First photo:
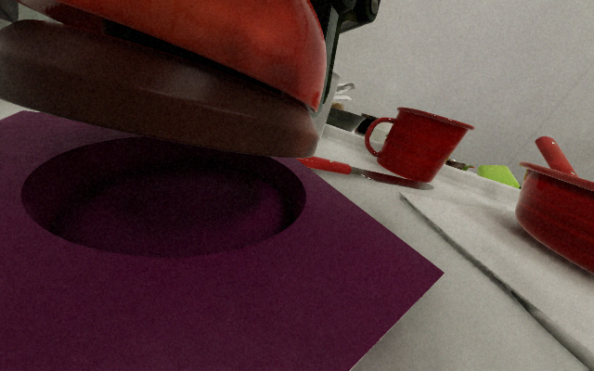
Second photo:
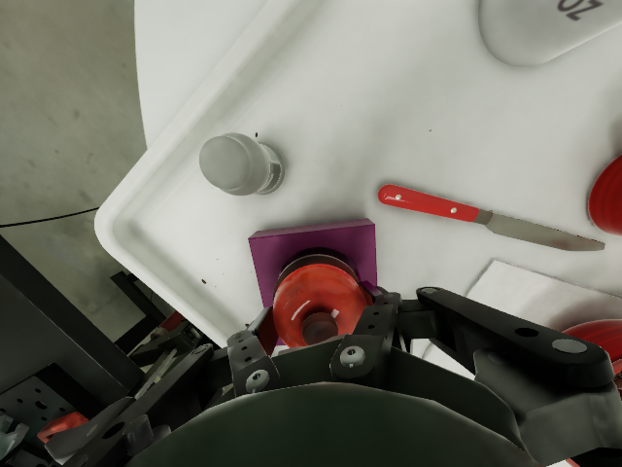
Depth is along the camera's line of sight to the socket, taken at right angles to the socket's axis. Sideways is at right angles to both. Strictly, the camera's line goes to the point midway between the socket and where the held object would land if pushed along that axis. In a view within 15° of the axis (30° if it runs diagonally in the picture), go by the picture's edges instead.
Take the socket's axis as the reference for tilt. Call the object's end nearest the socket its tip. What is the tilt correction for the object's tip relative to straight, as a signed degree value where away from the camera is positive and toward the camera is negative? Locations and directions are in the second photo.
-9°
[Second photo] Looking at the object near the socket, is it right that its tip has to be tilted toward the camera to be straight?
Yes
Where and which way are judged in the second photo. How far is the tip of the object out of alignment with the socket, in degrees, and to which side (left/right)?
3 degrees, left
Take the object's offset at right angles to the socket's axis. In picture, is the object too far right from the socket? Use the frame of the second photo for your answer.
No
